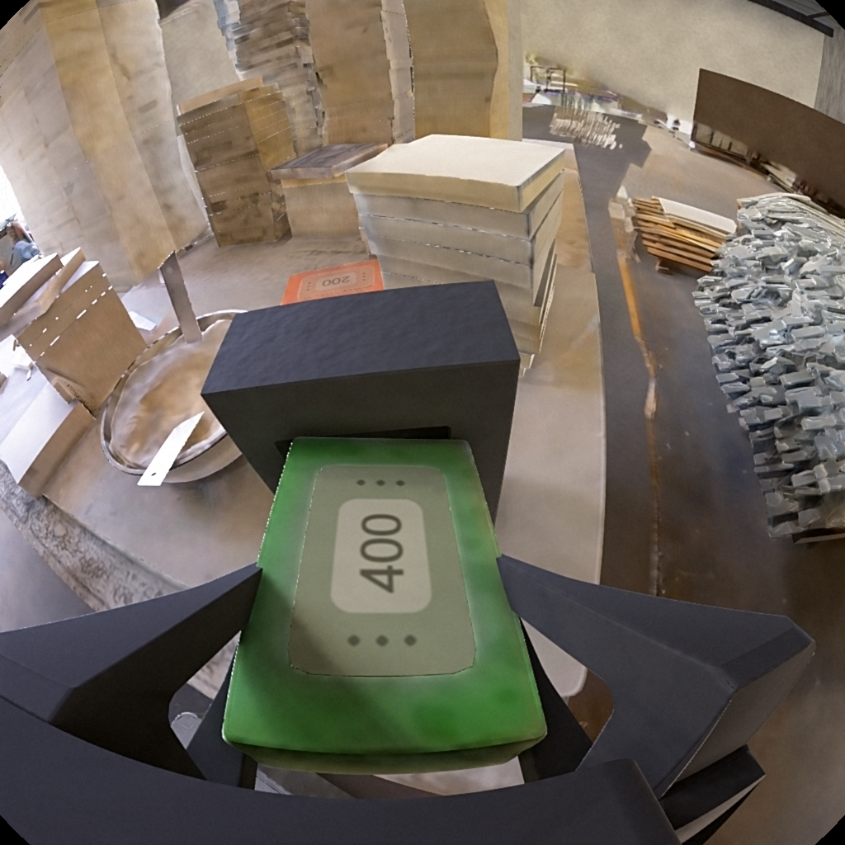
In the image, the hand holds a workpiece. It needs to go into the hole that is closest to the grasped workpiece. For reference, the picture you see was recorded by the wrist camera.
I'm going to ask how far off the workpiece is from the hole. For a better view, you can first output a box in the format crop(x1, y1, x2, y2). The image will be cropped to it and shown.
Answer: crop(170, 300, 640, 770)
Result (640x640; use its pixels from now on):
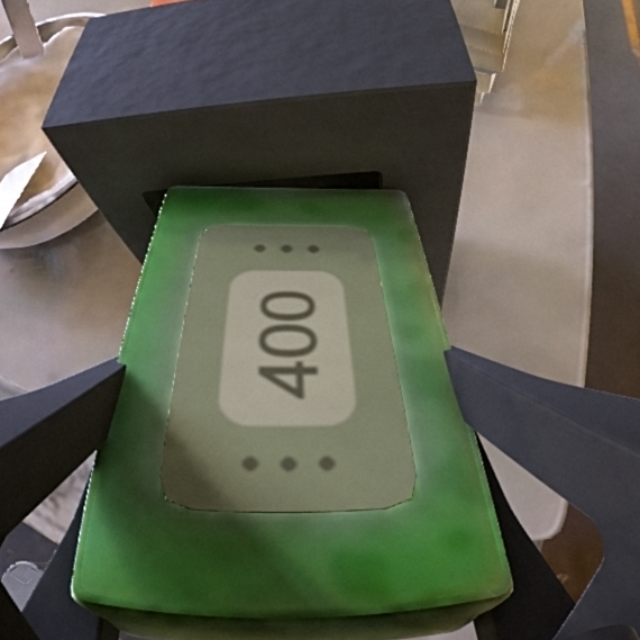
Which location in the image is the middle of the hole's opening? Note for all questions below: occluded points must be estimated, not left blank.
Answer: (268, 217)
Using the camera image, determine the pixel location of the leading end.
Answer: (286, 234)
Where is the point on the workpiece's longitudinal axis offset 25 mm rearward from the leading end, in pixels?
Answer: (285, 306)
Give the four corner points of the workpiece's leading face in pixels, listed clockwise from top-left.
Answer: (167, 183), (405, 187), (390, 276), (180, 273)
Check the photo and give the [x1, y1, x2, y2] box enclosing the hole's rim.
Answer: [138, 169, 385, 254]
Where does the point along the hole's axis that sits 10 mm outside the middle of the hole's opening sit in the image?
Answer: (267, 251)
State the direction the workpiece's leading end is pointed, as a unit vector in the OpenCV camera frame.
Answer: [-0.08, -0.53, 0.84]
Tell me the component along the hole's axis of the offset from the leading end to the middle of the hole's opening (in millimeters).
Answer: 5.0
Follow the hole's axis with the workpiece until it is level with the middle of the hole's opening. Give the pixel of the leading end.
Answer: (286, 217)
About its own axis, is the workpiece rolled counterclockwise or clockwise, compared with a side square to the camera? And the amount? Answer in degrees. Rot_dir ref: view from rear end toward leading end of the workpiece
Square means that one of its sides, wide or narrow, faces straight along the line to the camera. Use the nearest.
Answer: 0°
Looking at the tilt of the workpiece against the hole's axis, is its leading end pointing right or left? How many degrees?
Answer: 0°
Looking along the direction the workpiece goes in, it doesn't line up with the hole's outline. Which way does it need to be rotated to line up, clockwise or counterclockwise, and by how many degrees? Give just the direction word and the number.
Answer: counterclockwise 10
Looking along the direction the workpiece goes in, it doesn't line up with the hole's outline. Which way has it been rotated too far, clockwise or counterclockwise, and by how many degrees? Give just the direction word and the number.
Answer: clockwise 10
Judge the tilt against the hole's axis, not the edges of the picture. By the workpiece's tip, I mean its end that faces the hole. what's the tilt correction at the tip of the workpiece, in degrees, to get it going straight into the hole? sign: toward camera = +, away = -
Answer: +19°
